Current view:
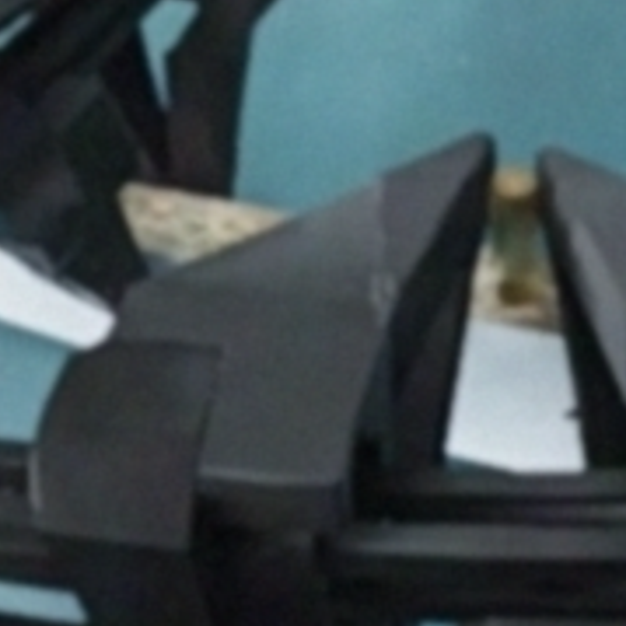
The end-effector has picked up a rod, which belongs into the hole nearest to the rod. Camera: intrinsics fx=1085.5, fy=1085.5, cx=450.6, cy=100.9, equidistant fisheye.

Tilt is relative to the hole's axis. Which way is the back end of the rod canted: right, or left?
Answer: It's canted right.
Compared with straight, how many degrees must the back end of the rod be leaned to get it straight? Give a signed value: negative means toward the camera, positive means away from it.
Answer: +14°
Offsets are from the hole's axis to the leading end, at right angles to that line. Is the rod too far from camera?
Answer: Yes
